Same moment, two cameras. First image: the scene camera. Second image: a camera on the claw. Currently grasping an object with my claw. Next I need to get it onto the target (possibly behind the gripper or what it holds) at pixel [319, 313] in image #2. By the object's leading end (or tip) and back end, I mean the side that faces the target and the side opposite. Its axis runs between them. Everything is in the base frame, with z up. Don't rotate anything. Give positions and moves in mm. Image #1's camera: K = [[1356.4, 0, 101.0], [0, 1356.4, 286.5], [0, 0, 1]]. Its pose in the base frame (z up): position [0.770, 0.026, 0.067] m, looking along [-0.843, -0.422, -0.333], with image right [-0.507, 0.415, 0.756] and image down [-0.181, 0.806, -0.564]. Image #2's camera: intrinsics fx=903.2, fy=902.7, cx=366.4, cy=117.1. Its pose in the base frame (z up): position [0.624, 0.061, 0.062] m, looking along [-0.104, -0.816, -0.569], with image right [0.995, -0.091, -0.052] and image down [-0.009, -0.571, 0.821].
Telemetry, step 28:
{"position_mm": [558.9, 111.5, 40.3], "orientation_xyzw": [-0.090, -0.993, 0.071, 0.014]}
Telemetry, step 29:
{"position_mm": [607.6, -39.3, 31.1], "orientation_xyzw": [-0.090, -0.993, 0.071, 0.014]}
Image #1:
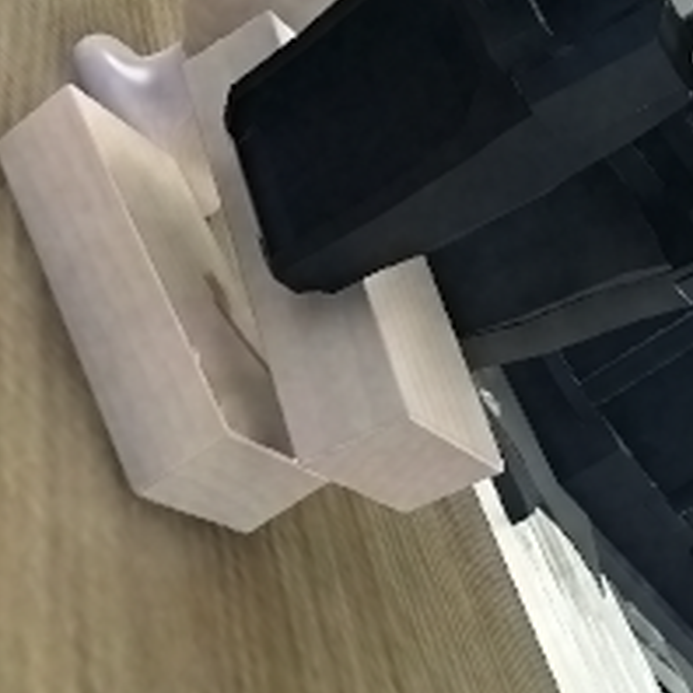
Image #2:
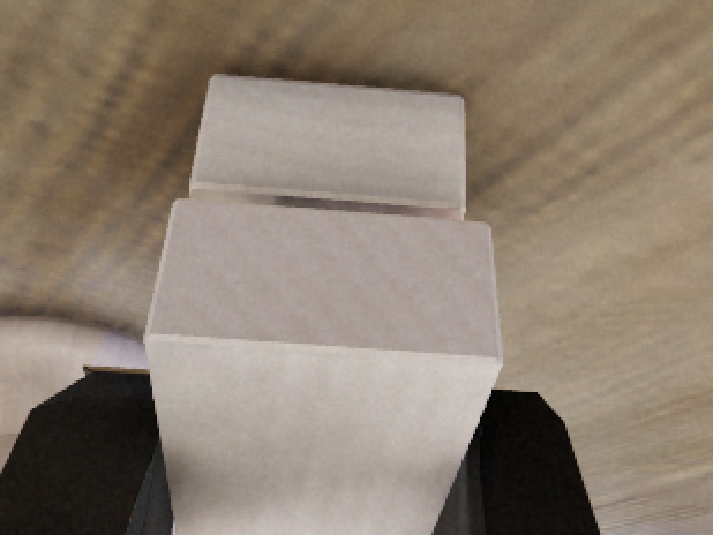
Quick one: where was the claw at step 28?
[558.9, 111.5, 40.3]
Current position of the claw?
[607.6, -39.3, 31.1]
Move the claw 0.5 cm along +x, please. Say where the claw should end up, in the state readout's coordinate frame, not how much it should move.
[612.6, -39.3, 31.1]
